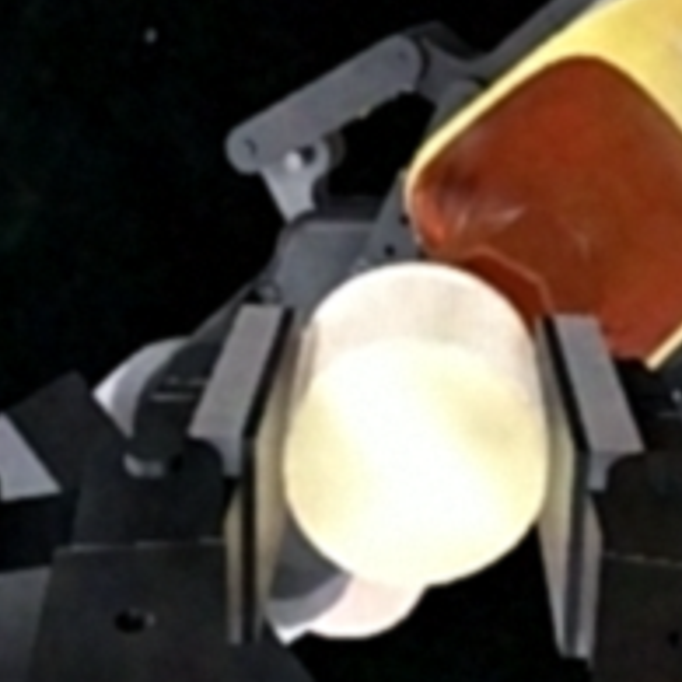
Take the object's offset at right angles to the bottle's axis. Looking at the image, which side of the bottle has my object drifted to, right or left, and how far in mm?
Left, 2.0 mm
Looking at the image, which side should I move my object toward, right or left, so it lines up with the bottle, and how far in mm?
Right, 2.0 mm
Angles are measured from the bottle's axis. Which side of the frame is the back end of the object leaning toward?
Right
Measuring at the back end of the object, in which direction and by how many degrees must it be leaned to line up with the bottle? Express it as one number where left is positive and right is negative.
+21°
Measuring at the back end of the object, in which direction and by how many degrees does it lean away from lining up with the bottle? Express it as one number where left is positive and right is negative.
-21°
